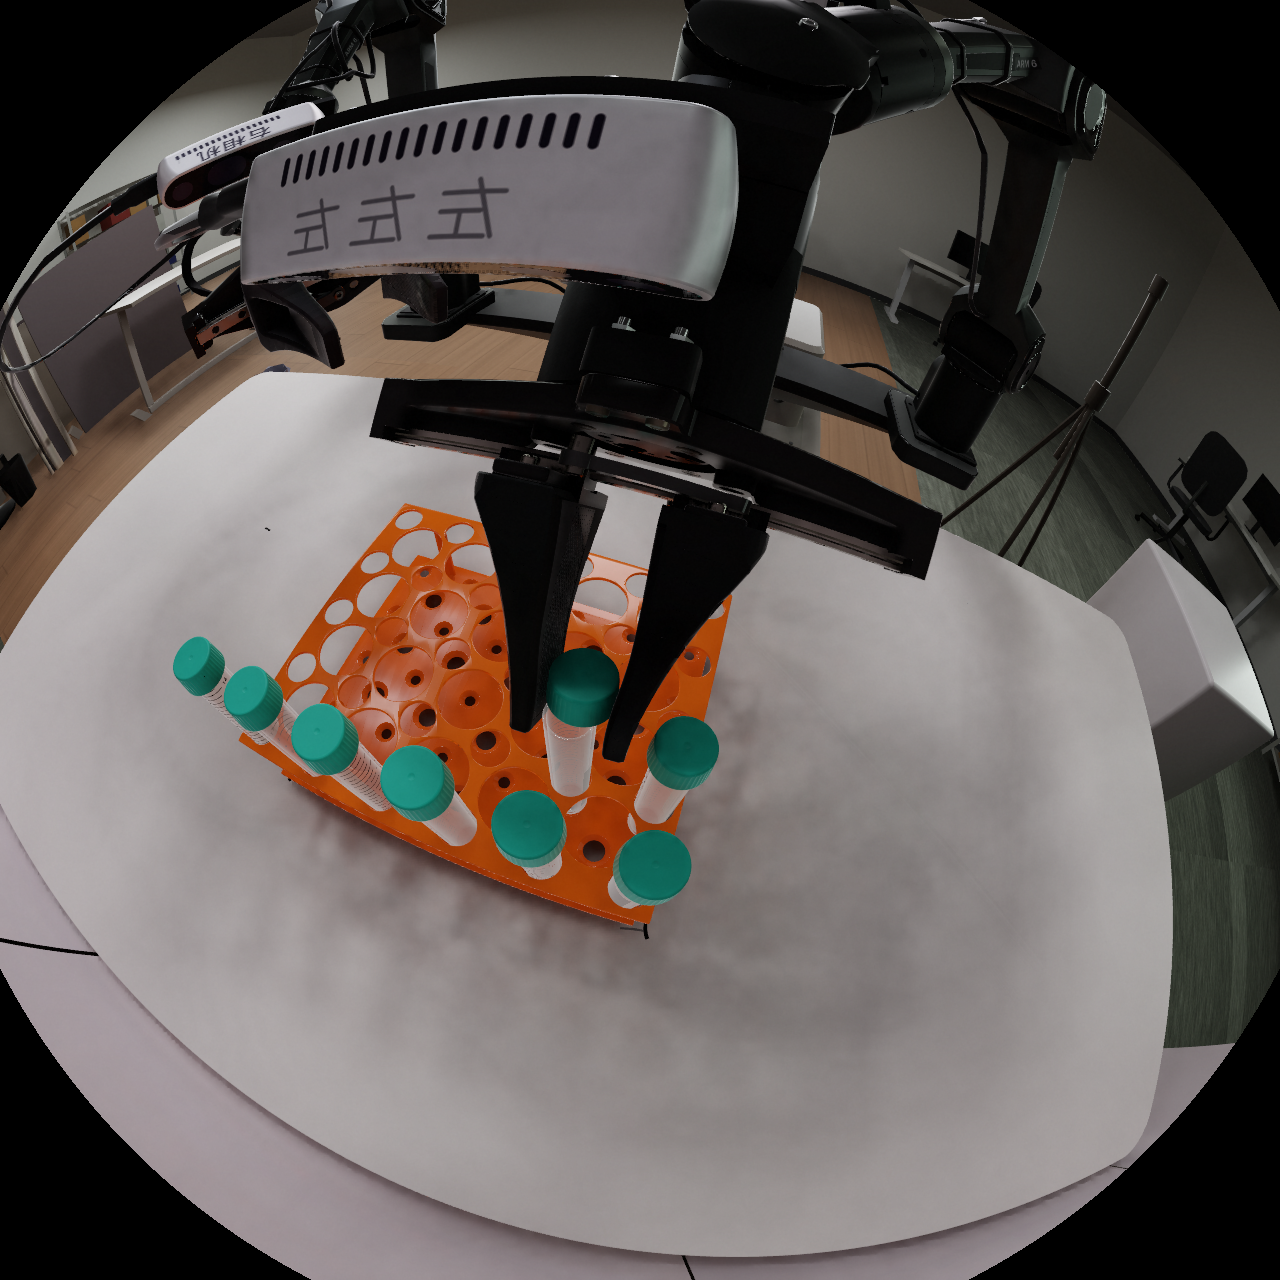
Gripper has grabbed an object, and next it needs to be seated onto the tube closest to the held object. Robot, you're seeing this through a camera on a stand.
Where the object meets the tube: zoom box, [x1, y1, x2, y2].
[510, 640, 640, 770]
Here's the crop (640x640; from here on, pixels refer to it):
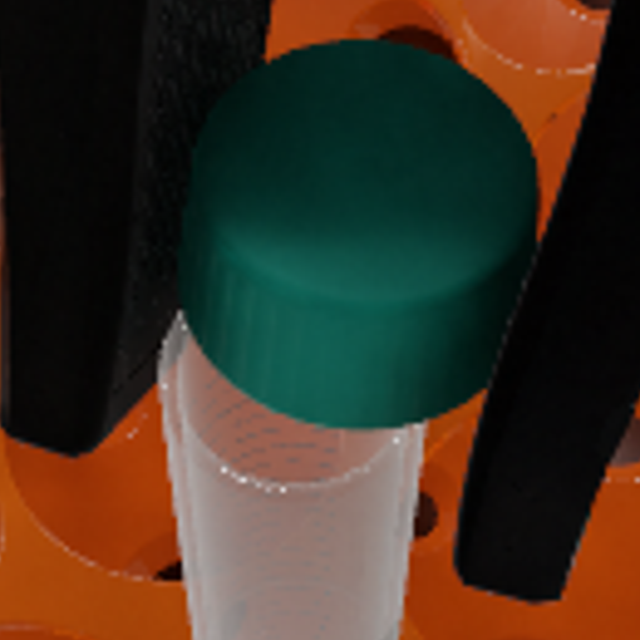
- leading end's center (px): (355, 280)
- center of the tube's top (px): (294, 374)
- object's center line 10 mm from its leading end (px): (365, 181)
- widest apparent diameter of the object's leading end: 354 px
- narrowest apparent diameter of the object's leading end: 291 px
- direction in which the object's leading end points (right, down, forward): [-0.15, 0.65, 0.74]
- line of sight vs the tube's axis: 25°
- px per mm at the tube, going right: 16.5
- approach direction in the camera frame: [-0.13, 0.55, 0.82]
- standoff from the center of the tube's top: 4.0 mm
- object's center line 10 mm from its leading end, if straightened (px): (360, 200)
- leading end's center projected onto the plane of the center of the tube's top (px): (354, 310)
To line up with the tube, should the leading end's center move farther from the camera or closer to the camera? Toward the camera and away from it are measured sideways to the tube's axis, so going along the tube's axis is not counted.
closer
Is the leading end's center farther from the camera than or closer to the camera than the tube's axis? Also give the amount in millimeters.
farther, 4.5 mm
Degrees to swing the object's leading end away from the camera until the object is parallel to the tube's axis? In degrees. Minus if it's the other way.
+7
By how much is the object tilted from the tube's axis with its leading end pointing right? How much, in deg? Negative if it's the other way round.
-1
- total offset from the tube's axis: 5.7 mm
